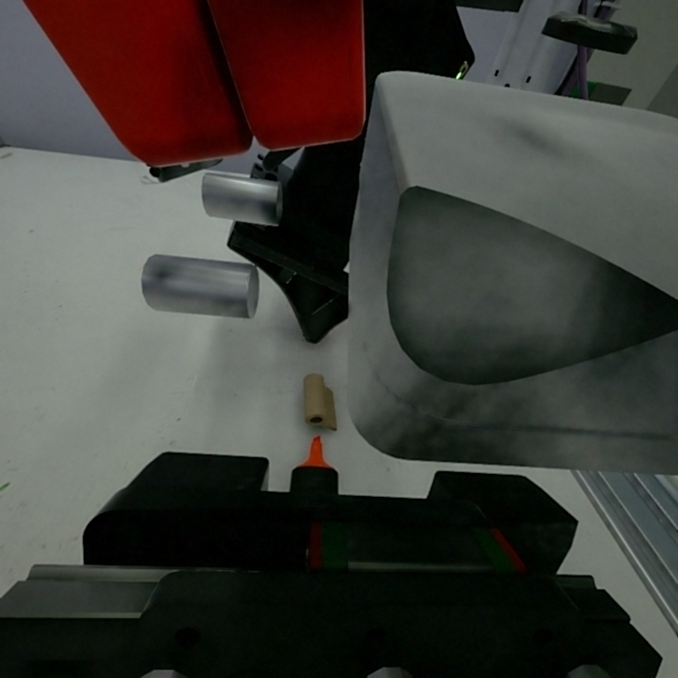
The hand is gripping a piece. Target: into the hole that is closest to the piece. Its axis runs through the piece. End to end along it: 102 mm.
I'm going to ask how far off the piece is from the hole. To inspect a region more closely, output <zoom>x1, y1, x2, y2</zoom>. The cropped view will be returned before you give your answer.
<zoom>280, 390, 380, 490</zoom>
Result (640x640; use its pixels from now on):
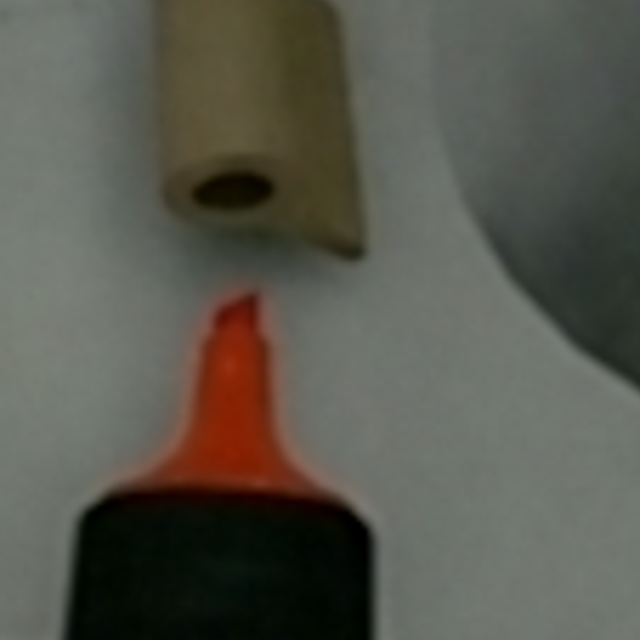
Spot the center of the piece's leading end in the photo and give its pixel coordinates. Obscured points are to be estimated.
[240, 295]
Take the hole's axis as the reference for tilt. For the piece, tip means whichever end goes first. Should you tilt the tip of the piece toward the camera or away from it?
toward
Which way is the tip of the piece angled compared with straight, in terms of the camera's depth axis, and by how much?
Away from the camera, 14°
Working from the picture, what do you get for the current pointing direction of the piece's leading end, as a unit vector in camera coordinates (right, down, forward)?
[-0.02, -0.53, 0.85]
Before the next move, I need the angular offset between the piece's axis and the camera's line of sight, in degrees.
51
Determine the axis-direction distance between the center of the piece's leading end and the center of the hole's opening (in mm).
13
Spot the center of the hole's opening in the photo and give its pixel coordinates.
[233, 191]
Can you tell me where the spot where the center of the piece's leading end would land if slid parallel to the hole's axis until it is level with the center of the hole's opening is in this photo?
[232, 183]
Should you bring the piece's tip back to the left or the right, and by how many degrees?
The left, 6°
